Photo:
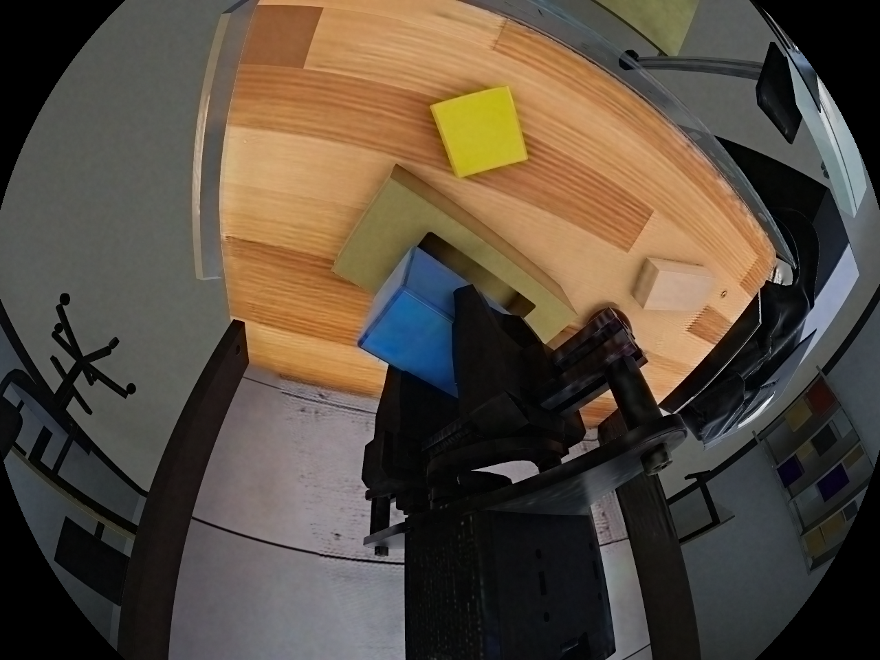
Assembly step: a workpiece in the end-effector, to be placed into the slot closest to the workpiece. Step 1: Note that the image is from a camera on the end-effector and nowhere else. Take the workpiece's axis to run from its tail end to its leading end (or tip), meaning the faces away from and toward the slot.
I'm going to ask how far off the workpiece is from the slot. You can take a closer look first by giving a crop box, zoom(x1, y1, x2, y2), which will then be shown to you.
zoom(290, 110, 590, 410)
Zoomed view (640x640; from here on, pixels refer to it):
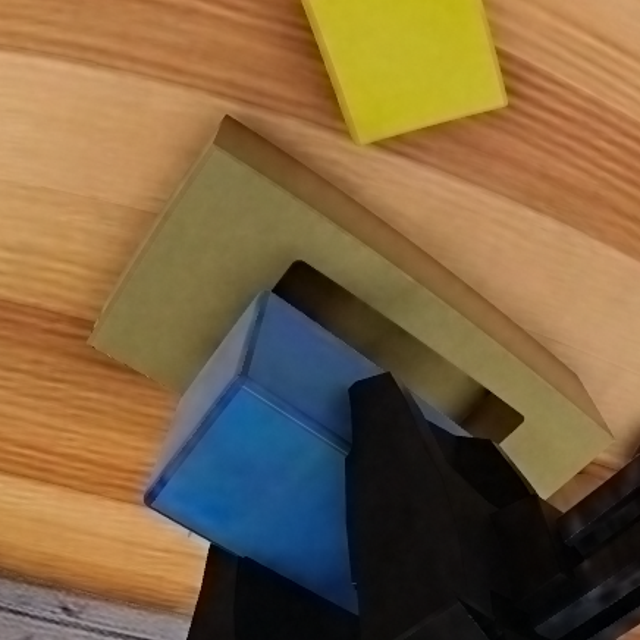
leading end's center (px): (357, 435)
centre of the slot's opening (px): (376, 396)
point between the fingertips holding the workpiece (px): (349, 478)
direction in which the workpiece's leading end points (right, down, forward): [0.06, -0.63, 0.77]
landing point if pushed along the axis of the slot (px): (348, 376)
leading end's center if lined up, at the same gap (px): (387, 456)

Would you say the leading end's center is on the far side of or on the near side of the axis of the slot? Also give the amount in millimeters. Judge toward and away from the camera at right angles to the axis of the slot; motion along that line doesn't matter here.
near side, 6 mm

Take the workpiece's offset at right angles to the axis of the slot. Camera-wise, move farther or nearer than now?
Farther

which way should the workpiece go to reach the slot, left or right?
right

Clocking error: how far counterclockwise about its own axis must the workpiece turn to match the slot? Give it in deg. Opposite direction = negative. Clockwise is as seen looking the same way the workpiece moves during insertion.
0

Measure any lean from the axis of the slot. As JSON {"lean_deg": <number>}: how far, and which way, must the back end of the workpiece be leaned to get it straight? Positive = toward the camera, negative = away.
{"lean_deg": -3}

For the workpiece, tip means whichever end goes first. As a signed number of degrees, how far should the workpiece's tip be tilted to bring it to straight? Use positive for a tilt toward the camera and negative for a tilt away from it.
+3°

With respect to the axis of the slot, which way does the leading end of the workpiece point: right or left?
right
